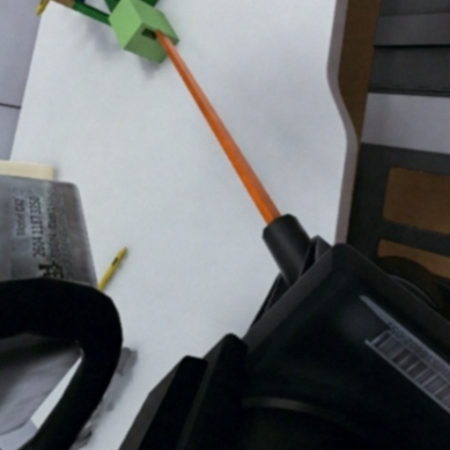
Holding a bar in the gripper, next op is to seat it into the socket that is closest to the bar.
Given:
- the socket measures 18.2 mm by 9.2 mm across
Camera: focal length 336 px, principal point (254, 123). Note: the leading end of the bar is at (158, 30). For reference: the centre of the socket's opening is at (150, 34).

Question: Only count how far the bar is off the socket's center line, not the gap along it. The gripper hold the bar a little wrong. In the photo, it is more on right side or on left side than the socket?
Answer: Right side
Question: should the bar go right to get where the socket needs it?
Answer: no
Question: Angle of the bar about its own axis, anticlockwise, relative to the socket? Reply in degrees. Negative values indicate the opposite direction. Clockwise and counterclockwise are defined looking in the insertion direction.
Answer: -8
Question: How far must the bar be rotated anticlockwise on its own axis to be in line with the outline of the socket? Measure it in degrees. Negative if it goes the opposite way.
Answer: 8
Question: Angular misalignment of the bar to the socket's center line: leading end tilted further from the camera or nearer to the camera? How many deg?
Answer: 14° further
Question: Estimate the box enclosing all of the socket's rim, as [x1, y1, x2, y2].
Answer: [140, 27, 159, 40]
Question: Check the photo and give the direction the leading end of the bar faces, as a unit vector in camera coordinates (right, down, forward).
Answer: [-0.44, -0.60, 0.67]
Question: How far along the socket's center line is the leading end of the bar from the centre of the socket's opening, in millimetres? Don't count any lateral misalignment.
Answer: 1.4 mm
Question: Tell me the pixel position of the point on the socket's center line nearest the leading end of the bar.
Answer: (150, 35)
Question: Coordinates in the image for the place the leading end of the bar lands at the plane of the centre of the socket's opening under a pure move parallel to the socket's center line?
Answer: (158, 29)
